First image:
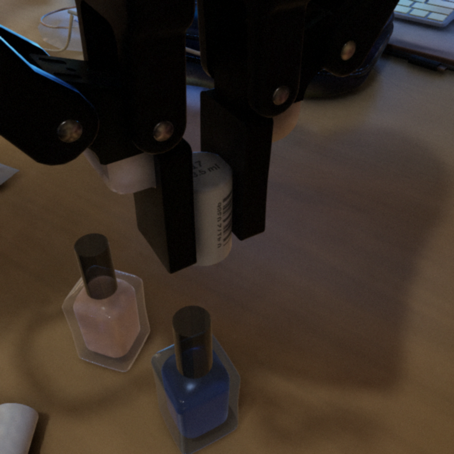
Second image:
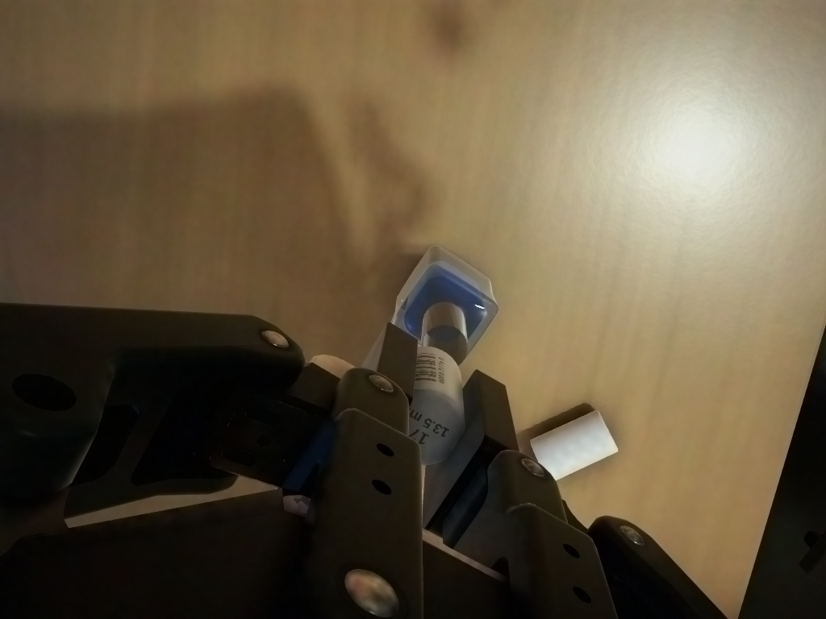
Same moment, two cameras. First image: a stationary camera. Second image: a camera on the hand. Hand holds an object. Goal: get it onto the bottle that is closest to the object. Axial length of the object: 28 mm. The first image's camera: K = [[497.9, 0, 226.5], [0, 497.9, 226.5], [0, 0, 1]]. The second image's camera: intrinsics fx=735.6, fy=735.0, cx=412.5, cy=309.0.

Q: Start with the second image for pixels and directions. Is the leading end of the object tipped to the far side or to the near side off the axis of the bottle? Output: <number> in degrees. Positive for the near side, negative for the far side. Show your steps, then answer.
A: Leading end at [424, 380]
20 mm back along its center line: [423, 413]
If it were straight, that would be at [422, 414]
The difference has a component of 1.2 px to the near side
At about 4.45 px/mm, that's 1.2 / 4.45 = 0.3 mm
Its rear end leans asin(0.3 / 20) = 1° that way, so its leading end points to the far side
Final answer: -1
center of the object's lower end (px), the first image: [202, 244]
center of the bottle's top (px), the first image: [191, 320]
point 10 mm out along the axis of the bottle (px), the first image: [190, 301]
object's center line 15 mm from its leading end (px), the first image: [201, 206]
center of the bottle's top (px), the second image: [444, 347]
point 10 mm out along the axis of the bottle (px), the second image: [444, 359]
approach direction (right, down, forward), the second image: [0.04, -0.26, 0.96]
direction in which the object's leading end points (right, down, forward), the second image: [0.03, -0.25, 0.97]
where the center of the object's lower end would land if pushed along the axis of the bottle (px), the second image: [427, 339]
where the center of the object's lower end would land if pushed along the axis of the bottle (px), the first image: [204, 313]
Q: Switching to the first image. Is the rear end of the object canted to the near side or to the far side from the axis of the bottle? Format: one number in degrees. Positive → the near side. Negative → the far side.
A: 1
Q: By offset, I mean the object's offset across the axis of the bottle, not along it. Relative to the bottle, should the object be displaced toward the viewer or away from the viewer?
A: Toward the viewer
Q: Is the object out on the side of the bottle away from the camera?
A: Yes
